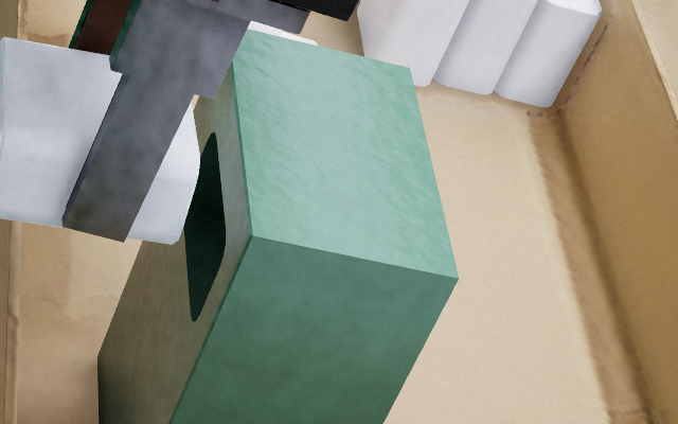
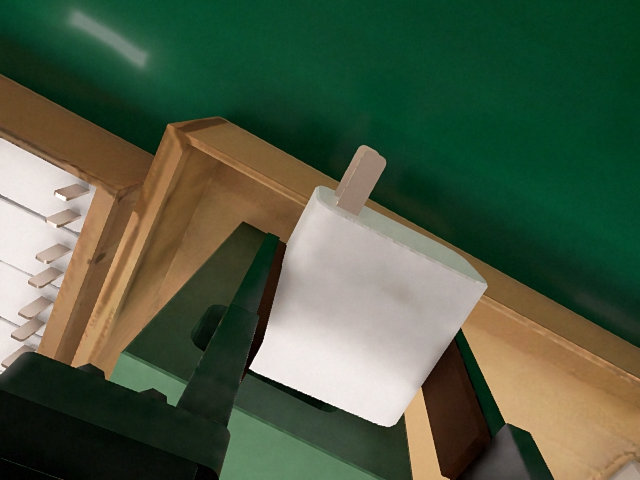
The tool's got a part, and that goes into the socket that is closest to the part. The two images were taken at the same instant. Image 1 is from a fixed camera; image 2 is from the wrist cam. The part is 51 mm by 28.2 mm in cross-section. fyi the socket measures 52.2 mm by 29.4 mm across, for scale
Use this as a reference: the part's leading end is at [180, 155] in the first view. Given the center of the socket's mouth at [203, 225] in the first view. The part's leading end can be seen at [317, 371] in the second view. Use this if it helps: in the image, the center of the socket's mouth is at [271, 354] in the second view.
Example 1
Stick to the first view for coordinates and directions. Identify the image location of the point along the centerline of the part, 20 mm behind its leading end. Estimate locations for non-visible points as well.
[106, 142]
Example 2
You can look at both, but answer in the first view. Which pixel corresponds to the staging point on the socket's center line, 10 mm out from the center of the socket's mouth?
[167, 217]
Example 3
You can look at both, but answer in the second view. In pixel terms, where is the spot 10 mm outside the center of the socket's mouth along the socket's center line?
[285, 331]
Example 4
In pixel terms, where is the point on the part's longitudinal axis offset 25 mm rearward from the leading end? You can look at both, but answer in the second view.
[357, 304]
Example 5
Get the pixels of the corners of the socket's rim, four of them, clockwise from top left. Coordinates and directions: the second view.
[214, 299], [343, 364], [339, 419], [183, 341]
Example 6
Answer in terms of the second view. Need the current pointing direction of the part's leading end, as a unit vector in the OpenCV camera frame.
[-0.46, 0.85, 0.26]
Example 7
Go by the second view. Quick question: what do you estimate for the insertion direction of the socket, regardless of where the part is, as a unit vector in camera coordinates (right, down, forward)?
[-0.46, 0.83, 0.31]
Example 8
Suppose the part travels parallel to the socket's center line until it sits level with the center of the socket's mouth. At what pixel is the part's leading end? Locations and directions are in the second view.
[304, 392]
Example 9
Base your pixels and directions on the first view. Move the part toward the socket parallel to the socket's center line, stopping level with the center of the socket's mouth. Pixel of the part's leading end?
[212, 162]
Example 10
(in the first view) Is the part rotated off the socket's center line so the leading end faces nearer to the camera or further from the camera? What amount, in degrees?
1° nearer
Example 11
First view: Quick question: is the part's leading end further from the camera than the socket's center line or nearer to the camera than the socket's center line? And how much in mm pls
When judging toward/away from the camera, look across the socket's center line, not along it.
5 mm further
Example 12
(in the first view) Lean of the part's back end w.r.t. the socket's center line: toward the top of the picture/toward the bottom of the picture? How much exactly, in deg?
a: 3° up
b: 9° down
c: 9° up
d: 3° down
d
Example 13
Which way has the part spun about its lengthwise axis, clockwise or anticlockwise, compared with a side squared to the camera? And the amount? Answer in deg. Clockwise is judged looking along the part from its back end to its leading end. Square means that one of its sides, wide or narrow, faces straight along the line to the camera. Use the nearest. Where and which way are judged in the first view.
32° clockwise
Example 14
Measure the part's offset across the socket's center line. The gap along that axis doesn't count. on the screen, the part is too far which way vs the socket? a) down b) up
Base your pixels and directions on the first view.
b
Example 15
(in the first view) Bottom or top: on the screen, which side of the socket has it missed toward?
top
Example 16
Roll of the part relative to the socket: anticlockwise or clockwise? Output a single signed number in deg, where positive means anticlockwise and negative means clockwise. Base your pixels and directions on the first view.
5
